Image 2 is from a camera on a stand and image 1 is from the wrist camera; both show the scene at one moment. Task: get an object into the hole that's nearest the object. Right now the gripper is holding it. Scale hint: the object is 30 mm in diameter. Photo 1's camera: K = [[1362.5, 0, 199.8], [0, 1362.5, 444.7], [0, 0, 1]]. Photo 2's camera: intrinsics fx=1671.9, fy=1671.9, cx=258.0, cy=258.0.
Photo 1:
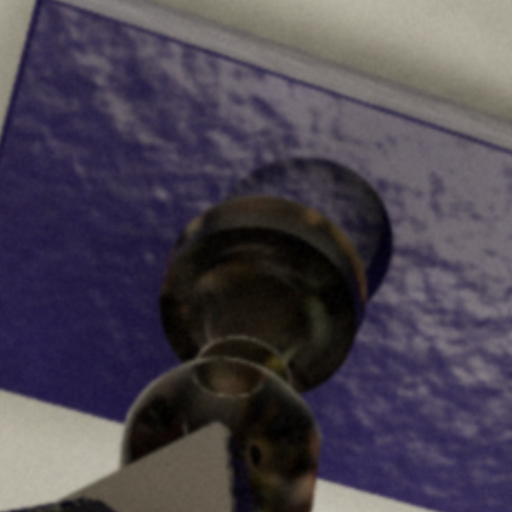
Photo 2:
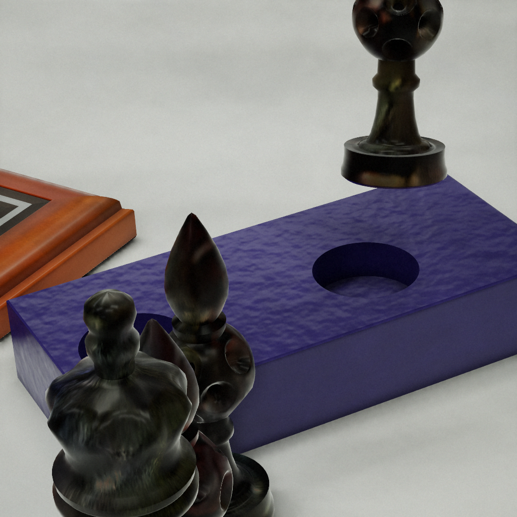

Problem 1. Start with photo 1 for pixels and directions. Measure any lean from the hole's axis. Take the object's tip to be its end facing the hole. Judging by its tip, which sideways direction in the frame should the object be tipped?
Left
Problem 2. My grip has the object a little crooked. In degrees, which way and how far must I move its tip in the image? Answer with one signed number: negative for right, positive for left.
13°
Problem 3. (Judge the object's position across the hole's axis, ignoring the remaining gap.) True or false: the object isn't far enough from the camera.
True
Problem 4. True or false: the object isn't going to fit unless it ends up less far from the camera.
False
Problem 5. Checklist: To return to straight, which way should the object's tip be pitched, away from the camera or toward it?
The tip should be pitched 4° away from the camera.
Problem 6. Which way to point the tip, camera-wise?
Away from the camera.
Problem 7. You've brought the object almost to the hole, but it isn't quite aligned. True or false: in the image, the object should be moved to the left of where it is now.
False
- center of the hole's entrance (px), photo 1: [300, 247]
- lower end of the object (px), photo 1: [266, 285]
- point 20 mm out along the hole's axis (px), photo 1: [311, 291]
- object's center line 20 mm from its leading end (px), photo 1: [245, 354]
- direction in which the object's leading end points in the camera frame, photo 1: [0.18, -0.57, 0.80]
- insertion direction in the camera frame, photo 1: [-0.02, -0.47, 0.88]
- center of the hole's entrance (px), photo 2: [365, 269]
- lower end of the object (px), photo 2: [393, 177]
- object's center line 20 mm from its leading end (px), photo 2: [395, 108]
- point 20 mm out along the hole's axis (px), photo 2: [364, 209]
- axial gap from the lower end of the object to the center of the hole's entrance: 28.7 mm
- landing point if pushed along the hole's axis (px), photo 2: [394, 263]
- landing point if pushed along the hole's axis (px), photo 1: [255, 222]
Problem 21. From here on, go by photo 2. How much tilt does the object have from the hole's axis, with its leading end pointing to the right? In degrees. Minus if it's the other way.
-2
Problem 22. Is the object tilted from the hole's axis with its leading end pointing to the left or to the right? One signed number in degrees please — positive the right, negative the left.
-2
